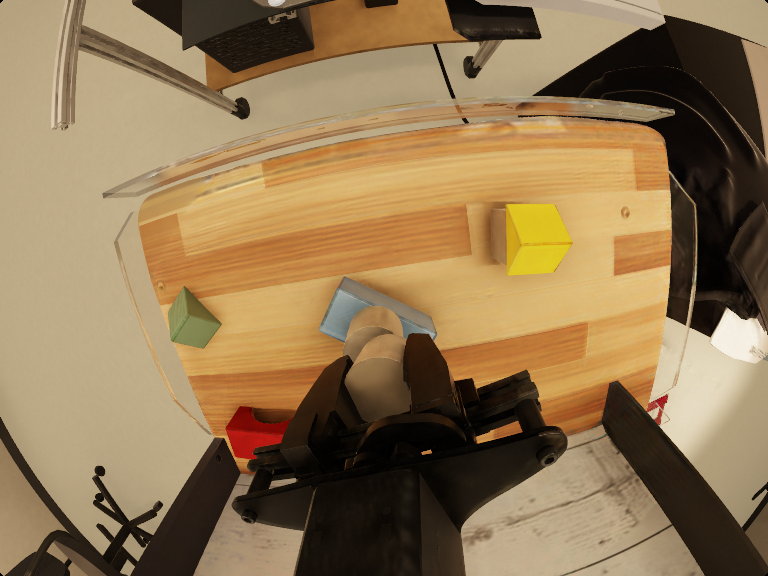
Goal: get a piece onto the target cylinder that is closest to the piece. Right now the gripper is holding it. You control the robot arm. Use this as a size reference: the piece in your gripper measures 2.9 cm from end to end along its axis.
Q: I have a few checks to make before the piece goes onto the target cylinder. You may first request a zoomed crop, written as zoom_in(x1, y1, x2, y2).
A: zoom_in(300, 270, 460, 430)
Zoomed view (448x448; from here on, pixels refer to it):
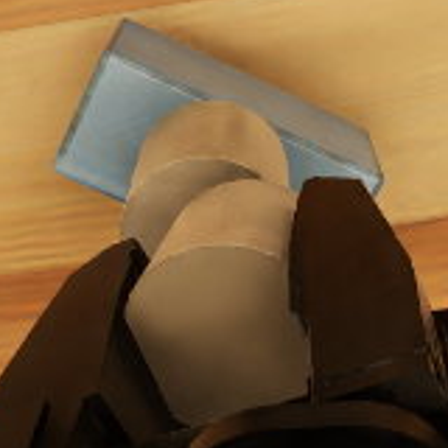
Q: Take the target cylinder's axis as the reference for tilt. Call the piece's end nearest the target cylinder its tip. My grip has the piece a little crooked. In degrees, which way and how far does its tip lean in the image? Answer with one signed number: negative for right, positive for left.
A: -7°
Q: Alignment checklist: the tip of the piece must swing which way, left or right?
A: left
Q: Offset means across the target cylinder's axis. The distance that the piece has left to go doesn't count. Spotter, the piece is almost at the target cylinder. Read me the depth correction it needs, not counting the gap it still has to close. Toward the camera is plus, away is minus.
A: +1.4 mm
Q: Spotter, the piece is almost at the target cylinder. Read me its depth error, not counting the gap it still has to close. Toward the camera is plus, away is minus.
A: -1.4 mm
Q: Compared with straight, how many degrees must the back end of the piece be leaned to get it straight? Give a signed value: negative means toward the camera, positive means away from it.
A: +7°
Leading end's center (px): (254, 263)
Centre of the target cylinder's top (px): (206, 238)
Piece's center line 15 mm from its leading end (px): (241, 301)
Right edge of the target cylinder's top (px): (294, 241)
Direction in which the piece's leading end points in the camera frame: [0.14, -0.14, 0.98]
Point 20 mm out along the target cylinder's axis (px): (200, 300)
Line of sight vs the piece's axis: 23 degrees
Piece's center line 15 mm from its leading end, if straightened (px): (254, 313)
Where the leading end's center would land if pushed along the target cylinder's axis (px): (253, 247)
